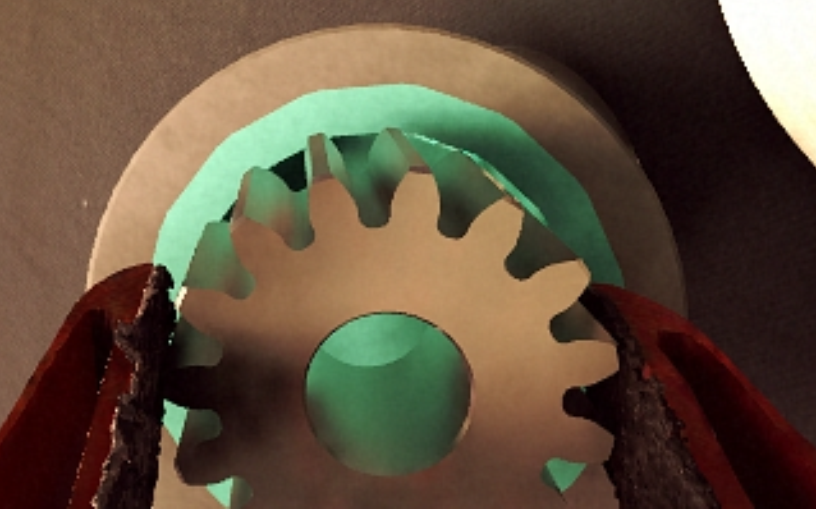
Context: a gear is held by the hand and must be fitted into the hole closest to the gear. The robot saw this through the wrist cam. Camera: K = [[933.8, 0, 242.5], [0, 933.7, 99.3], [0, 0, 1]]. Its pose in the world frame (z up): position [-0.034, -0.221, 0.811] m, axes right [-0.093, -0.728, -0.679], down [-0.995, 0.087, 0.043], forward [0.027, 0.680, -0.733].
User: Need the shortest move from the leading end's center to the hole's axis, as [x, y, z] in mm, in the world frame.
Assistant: [-4.0, -1.5, -1.2]
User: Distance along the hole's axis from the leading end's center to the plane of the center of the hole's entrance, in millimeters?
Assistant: Unclear when looking along the axis: probably 3 to 16 mm. A side view would settle it.
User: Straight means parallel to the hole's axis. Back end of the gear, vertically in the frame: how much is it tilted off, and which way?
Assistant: 8°, down
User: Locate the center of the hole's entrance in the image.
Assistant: [381, 324]
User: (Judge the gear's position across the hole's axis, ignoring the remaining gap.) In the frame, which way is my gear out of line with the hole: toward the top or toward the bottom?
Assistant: top
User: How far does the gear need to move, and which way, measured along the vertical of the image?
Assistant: 4 mm toward the bottom
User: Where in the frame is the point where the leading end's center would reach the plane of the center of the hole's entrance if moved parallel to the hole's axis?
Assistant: [362, 293]
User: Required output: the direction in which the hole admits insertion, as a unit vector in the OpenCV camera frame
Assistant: [0.06, 0.02, 1.00]
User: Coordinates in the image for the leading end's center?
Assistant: [366, 303]
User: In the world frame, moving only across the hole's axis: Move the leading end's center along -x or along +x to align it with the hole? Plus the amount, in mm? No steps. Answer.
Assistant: 4 mm -x
